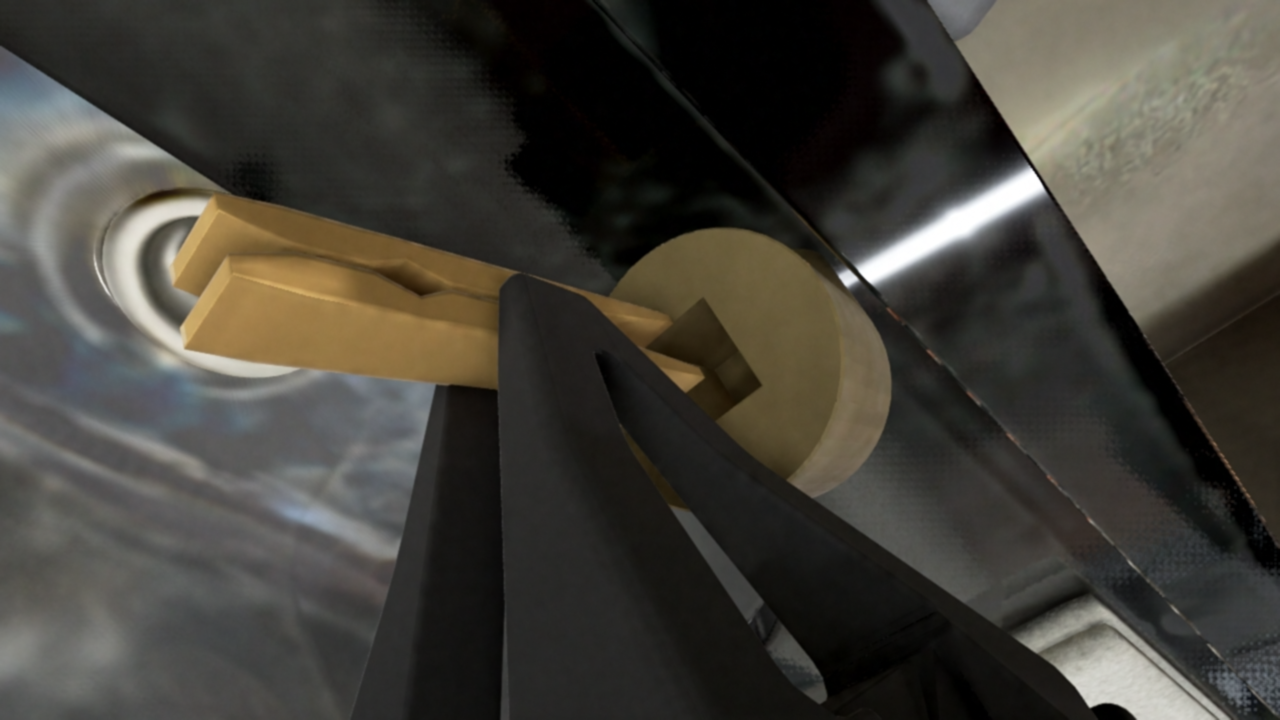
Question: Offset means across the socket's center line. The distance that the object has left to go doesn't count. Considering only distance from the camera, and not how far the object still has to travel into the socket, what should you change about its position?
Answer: Move it closer to the camera
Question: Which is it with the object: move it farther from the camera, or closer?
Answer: Move it closer to the camera, 6.3 mm.
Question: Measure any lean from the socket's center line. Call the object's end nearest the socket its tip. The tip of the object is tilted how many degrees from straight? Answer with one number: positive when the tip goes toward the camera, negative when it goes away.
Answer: +2°
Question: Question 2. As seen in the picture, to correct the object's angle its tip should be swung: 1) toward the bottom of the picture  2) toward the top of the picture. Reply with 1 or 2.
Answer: 1
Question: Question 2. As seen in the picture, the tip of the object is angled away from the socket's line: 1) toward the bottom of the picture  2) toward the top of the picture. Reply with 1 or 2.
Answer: 2
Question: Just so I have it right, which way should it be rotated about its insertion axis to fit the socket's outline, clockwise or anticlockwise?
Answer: Anticlockwise
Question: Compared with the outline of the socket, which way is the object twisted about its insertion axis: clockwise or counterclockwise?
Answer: It's twisted clockwise.
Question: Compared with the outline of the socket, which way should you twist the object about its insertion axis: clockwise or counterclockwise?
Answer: Twist it counterclockwise.
